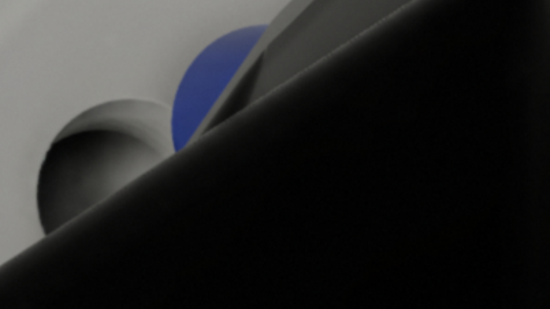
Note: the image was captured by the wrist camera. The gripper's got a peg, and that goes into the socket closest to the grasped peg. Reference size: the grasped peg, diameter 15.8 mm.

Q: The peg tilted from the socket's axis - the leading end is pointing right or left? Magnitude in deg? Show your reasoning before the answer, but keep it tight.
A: Leading end at (264, 122)
10 mm back along its center line: (303, 127)
If it were straight, that would be at (305, 95)
The difference has a component of 0.8 px left
At about 12.62 px/mm, that's 0.8 / 12.62 = 0.1 mm
Its back end leans asin(0.1 / 10) = 1° that way, so its leading end points right
Final answer: right, 1°
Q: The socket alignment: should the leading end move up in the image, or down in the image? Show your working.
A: Leading end at (264, 122), socket at (134, 194)
Gap along the axis ≈ 15.7 mm
Pushed straight in, it lands at (211, 157)
Its miss has a component of 41.1 px up in the image
Scale that way ≈ 11.14 px/mm
Offset = 41.1 / 11.14 = 3.7 mm
Final answer: down
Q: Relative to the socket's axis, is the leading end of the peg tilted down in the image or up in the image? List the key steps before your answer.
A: Leading end at (264, 122)
10 mm back along its center line: (303, 127)
If it were straight, that would be at (305, 95)
The difference has a component of 31.5 px down in the image
At about 13.11 px/mm, that's 31.5 / 13.11 = 2.4 mm
Its back end leans asin(2.4 / 10) = 14° that way, so its leading end points up in the image
Final answer: up
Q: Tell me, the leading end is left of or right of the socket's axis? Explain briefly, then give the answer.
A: Leading end at (264, 122), socket at (134, 194)
Gap along the axis ≈ 15.7 mm
Pushed straight in, it lands at (211, 157)
Its miss has a component of 76.1 px right
Scale that way ≈ 10.83 px/mm
Offset = 76.1 / 10.83 = 7.0 mm
Final answer: right
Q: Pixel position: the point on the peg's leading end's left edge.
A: (170, 115)
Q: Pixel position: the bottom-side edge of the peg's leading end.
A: (257, 221)
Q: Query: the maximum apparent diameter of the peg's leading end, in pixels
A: 196 px
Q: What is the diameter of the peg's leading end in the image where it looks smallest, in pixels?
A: 185 px
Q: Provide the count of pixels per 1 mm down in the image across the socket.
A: 11.3
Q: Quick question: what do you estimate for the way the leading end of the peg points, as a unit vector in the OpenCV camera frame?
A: [-0.29, 0.10, 0.95]
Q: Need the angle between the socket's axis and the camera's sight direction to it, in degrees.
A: 16°
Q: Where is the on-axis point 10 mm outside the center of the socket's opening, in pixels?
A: (162, 175)
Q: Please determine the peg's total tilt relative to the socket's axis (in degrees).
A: 14°
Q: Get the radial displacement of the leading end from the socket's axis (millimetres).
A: 7.9 mm
